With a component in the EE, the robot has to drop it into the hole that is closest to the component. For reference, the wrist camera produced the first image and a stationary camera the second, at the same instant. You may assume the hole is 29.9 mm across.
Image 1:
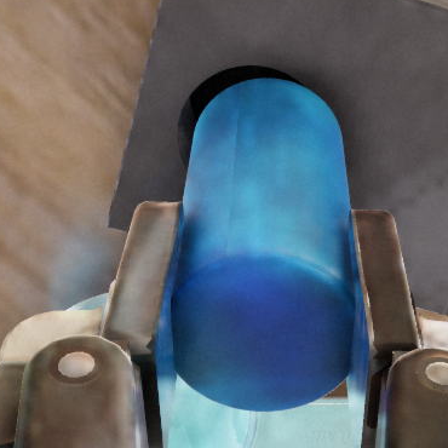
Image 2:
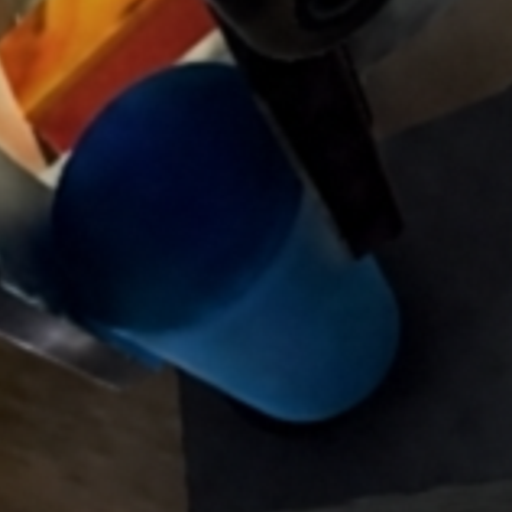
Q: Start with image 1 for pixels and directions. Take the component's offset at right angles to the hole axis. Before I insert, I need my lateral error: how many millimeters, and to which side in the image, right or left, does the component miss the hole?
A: 3.1 mm, right

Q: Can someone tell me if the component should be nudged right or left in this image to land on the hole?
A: It should be nudged left.

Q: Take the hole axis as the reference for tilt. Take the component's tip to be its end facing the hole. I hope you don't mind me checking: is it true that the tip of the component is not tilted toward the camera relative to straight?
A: No

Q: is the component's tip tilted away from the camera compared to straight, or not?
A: no
